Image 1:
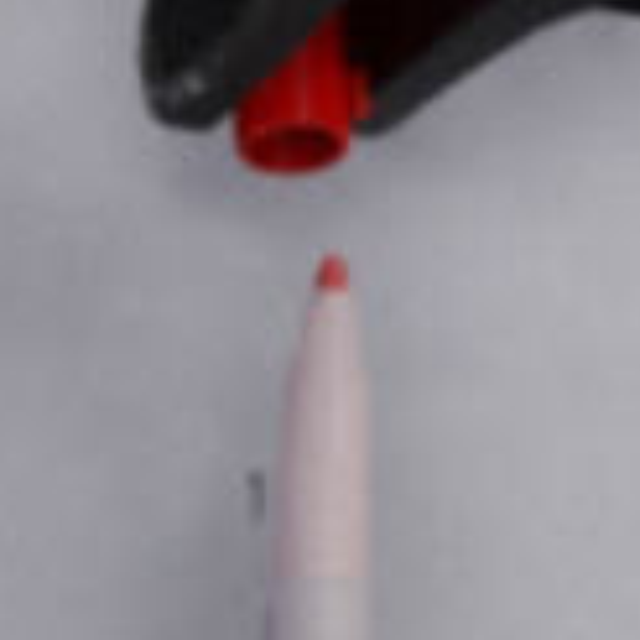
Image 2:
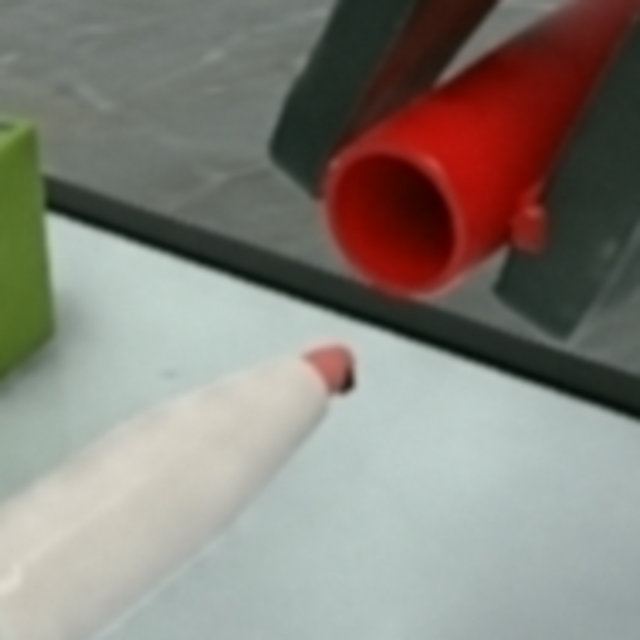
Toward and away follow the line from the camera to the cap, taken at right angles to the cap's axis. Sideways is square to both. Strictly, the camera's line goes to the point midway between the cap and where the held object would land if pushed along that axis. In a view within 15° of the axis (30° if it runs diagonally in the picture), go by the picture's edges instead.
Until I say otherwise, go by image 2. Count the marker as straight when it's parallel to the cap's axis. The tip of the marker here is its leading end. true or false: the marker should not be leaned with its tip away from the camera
false
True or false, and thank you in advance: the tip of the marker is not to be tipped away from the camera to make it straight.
False
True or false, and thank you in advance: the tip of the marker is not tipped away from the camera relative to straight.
True
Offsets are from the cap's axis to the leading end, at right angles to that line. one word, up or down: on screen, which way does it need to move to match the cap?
up
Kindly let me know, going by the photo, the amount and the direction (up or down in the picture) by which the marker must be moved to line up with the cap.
Up, 5 mm
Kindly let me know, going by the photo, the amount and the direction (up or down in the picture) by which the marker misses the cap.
Down, 5 mm
